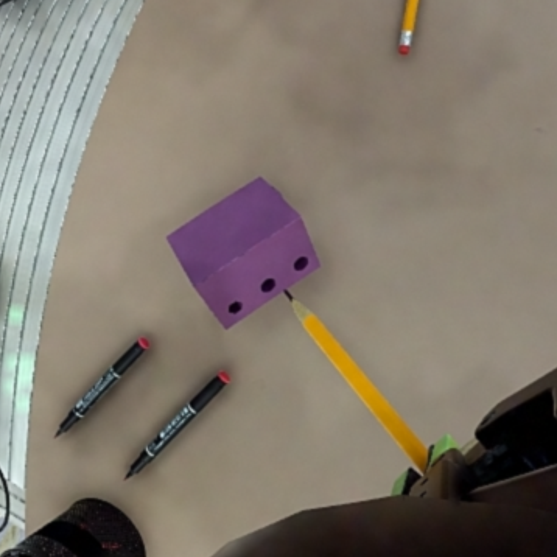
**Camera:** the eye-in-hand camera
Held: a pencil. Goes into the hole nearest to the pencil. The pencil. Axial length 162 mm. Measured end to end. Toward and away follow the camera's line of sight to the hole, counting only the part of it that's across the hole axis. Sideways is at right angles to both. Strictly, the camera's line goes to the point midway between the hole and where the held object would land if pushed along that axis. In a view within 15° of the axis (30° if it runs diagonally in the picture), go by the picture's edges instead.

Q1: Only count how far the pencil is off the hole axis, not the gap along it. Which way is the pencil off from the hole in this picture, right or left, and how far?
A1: Right, 5.0 mm
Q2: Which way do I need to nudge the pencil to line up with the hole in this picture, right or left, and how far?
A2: Left, 5.0 mm
